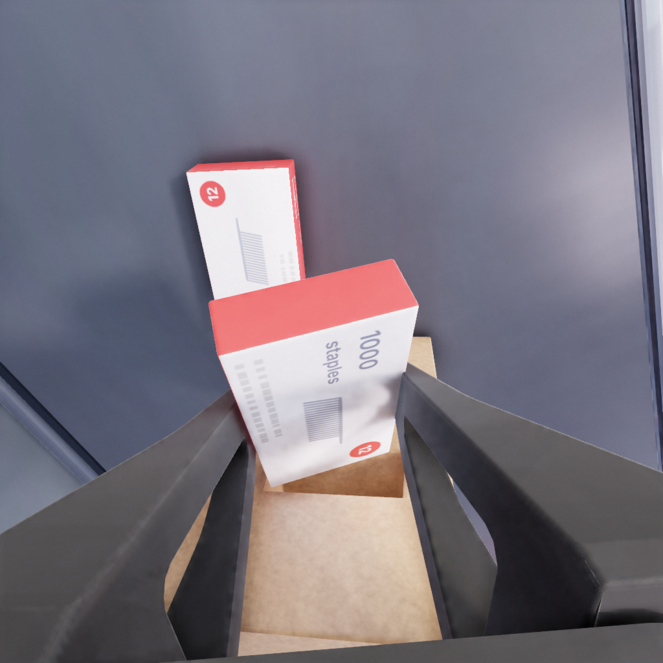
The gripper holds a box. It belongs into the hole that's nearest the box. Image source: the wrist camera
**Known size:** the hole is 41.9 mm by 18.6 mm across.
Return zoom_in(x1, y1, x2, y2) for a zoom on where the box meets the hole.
zoom_in(90, 130, 490, 530)
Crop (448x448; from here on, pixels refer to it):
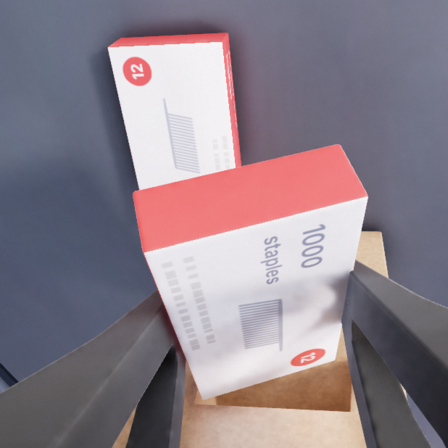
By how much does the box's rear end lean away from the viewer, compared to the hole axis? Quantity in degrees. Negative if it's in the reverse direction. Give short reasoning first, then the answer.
If it were straight, the box would be seen about 44° from end-on
It's seen about 22° from end-on
Its rear end leans 44 - 22 = 22° toward the viewer, so its leading end points away from the viewer
Final answer: -22
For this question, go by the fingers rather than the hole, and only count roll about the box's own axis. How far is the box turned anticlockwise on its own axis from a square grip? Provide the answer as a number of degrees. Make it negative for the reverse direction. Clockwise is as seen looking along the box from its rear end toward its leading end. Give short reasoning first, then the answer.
Across its leading end, its midline runs from (197, 377) to (327, 339)
Square in the fingers, that would run from (195, 362) to (330, 353)
So it's rolled about 13° anticlockwise
Final answer: 13
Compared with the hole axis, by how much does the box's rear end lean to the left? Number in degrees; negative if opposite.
0
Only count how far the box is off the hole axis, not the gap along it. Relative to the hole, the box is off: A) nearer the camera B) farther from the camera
B
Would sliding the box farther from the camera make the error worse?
Yes
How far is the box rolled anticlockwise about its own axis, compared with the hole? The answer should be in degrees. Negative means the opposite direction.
22
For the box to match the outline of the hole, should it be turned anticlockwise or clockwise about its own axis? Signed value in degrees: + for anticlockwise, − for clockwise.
-22
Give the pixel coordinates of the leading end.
(263, 357)
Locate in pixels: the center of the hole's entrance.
(276, 379)
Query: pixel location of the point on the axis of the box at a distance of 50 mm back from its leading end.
(254, 253)
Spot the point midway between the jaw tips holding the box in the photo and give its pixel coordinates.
(260, 293)
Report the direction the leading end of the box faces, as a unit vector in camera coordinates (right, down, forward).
[0.02, 0.60, 0.80]
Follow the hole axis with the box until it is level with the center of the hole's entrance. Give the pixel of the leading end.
(265, 377)
